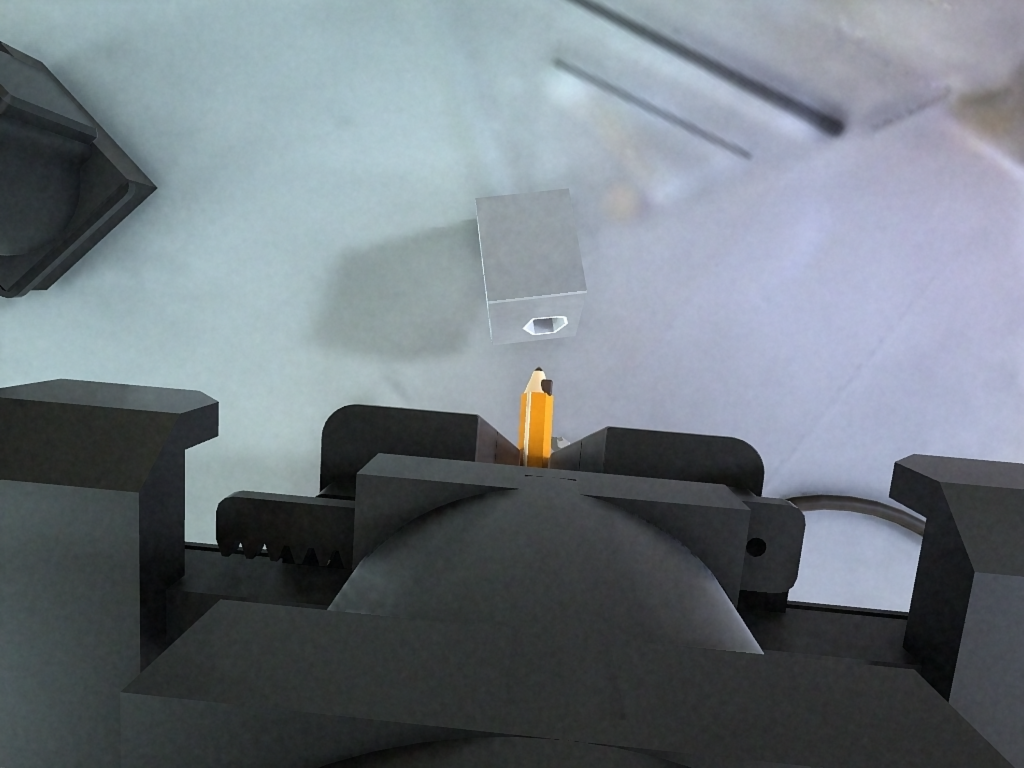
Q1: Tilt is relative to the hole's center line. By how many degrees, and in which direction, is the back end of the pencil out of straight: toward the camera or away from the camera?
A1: 4°, away from the camera

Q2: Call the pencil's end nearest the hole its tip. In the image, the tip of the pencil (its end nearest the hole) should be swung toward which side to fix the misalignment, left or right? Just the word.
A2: left

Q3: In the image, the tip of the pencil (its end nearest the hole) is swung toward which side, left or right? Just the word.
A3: right

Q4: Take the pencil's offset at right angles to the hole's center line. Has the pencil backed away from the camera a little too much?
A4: No

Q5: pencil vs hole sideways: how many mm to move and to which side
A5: 3.9 mm, right
